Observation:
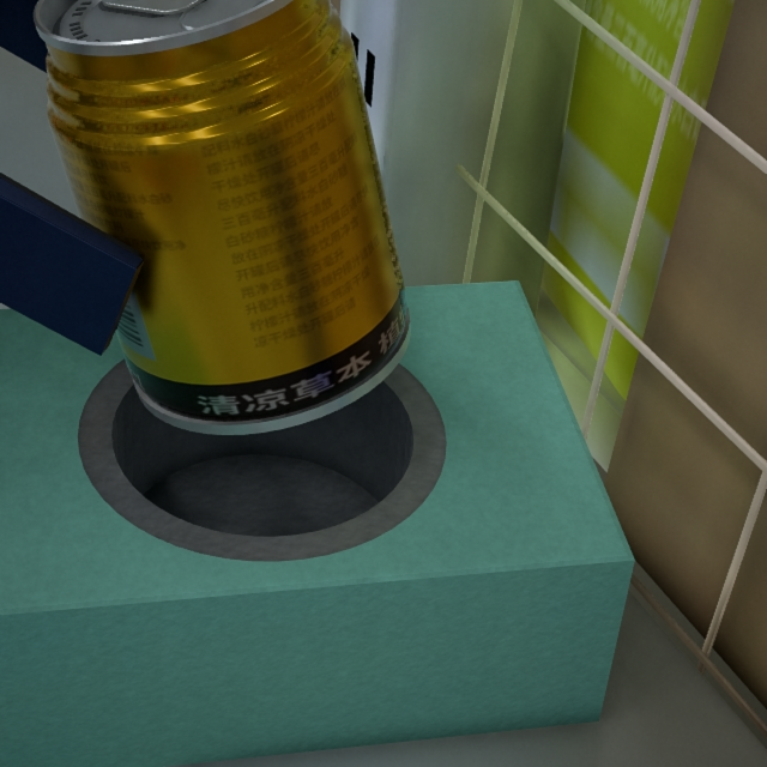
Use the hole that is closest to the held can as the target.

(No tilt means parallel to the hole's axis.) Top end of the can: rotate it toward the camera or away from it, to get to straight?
Toward
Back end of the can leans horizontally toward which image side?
Left
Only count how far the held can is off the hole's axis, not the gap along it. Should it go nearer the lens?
Yes
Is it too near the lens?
No
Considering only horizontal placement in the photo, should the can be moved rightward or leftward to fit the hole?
It should be moved leftward.
